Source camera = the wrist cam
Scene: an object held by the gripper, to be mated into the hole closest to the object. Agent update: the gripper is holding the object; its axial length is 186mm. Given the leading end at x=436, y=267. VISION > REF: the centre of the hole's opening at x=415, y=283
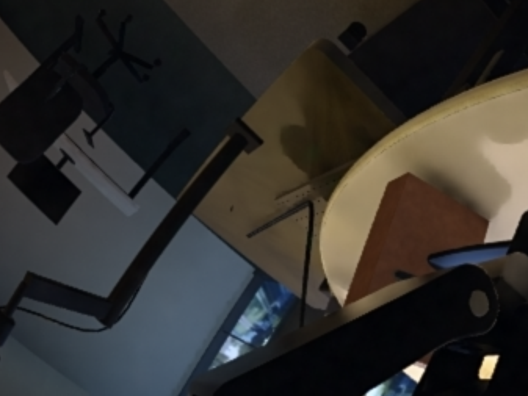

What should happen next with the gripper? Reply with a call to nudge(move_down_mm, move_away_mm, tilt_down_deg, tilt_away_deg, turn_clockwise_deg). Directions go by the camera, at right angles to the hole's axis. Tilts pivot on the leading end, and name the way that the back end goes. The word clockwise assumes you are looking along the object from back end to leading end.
nudge(5.4, 2.8, 0, 0, 0)

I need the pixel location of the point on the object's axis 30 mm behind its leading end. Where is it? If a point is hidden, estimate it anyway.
x=484, y=260

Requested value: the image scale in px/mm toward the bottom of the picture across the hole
2.2

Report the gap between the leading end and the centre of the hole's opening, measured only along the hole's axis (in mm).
22 mm

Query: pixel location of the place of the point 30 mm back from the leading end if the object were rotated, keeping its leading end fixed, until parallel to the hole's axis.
x=484, y=259

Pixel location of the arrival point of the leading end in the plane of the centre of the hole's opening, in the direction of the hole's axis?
x=408, y=272
